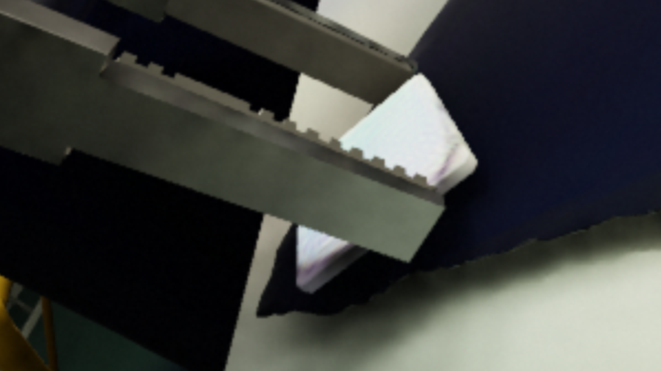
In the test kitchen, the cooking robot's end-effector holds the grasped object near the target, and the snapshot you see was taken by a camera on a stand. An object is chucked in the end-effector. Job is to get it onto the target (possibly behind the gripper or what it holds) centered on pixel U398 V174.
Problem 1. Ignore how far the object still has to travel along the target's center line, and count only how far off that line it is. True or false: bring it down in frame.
False

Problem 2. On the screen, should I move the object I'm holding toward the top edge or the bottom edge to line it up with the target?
top
